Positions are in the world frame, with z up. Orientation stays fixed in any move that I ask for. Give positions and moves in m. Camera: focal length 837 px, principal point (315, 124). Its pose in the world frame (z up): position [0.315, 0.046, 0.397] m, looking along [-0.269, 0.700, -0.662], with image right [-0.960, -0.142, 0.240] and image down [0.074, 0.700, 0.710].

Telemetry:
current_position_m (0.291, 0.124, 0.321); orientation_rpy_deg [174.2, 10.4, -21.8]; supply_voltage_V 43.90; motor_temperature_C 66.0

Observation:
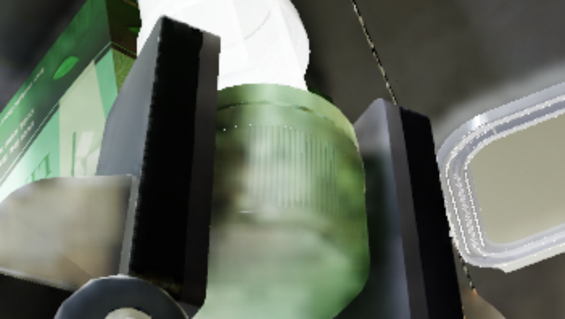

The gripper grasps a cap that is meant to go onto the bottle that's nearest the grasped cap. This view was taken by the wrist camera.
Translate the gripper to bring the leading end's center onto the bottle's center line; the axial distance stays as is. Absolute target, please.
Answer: (0.293, 0.122, 0.321)
